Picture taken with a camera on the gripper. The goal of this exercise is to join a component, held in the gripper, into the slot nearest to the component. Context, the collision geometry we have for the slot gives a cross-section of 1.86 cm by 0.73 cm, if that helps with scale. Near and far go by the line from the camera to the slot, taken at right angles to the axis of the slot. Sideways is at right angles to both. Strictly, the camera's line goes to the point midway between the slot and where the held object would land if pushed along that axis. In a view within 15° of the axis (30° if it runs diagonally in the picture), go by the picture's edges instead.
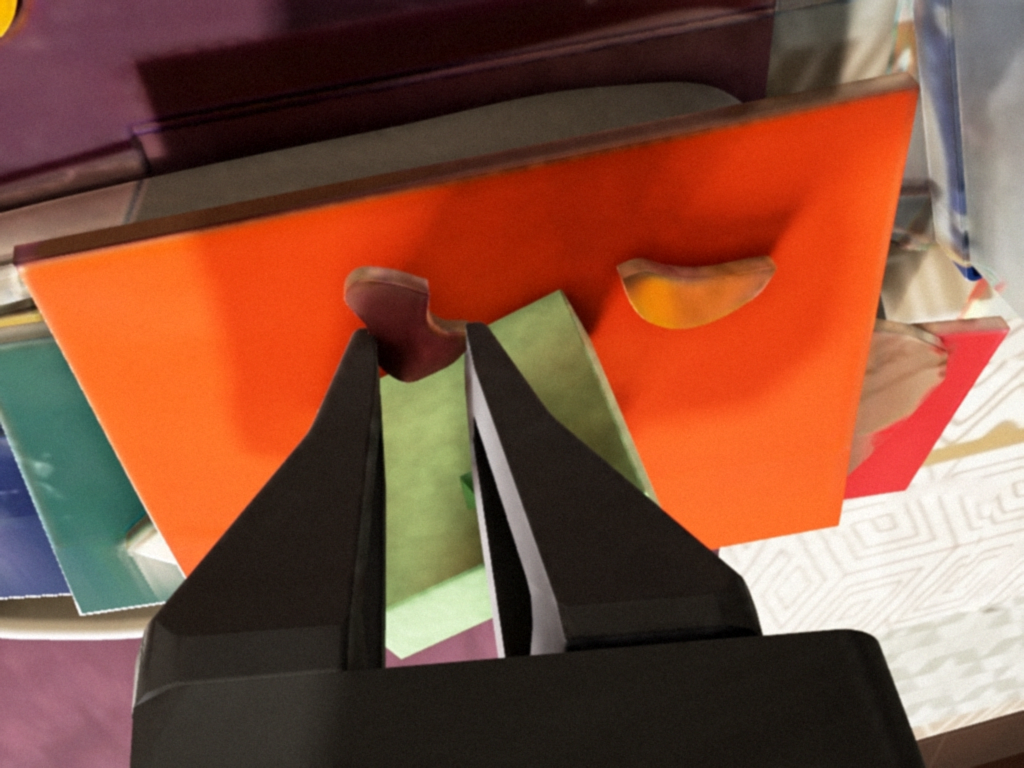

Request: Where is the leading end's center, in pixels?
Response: (439,364)

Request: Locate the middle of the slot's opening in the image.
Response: (512,470)

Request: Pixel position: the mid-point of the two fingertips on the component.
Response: (421,354)

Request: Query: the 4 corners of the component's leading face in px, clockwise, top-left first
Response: (406,373), (471,339), (473,354), (407,388)

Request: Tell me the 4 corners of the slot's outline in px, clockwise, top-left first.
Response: (458,477), (555,430), (568,464), (468,511)

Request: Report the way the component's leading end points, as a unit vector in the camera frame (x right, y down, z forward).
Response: [0.49, 0.60, 0.63]

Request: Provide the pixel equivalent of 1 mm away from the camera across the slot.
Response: 4.7

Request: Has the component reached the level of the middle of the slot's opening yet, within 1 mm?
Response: No

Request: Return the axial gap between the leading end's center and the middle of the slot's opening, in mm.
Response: 24 mm

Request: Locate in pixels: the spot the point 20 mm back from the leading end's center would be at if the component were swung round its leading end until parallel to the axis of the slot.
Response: (380,286)

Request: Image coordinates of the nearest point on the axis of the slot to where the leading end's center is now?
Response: (452,395)

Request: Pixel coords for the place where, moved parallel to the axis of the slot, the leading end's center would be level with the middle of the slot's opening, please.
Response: (499,440)

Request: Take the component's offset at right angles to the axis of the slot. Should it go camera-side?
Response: Yes.

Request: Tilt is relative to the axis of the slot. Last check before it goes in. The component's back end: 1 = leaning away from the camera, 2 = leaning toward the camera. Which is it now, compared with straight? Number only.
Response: 1

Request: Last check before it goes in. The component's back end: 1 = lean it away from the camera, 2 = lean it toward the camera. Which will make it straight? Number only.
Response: 2

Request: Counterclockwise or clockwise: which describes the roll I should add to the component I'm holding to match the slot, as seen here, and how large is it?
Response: Counterclockwise, 4°.
